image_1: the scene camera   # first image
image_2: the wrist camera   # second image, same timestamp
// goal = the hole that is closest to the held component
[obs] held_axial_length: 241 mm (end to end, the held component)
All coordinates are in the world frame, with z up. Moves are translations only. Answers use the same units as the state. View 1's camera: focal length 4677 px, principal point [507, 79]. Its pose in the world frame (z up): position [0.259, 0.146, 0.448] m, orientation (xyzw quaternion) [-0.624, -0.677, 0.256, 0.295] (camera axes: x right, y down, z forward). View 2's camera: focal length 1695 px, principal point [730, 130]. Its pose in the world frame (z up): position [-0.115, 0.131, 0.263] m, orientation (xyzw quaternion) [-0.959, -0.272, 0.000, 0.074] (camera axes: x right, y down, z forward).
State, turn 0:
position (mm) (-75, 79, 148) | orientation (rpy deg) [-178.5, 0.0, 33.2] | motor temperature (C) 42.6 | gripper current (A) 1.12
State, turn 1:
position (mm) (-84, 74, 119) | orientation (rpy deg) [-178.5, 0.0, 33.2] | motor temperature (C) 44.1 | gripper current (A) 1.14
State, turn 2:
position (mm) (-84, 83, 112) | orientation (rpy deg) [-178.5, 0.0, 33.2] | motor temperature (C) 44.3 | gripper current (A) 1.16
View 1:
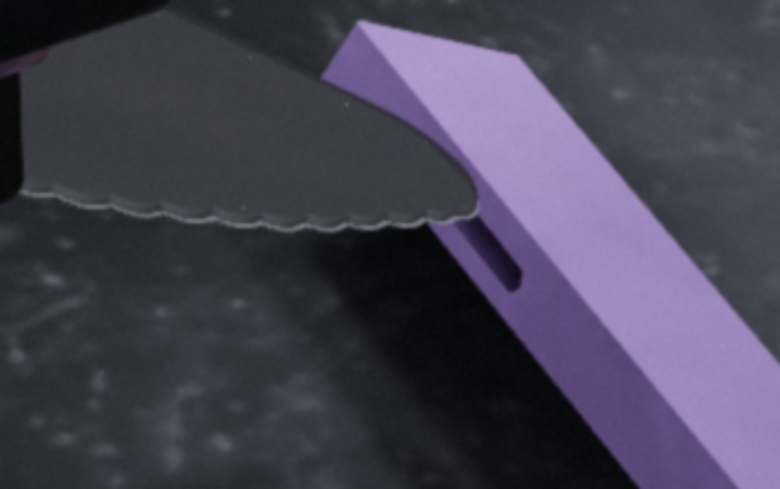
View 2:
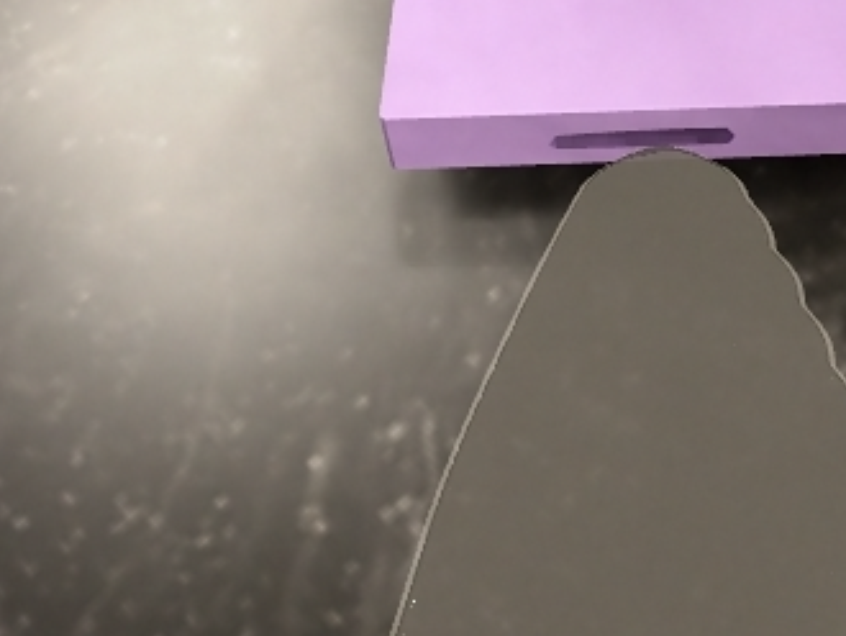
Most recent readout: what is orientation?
[-178.5, 0.0, 33.2]
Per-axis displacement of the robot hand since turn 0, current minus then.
(-9, 4, -36)
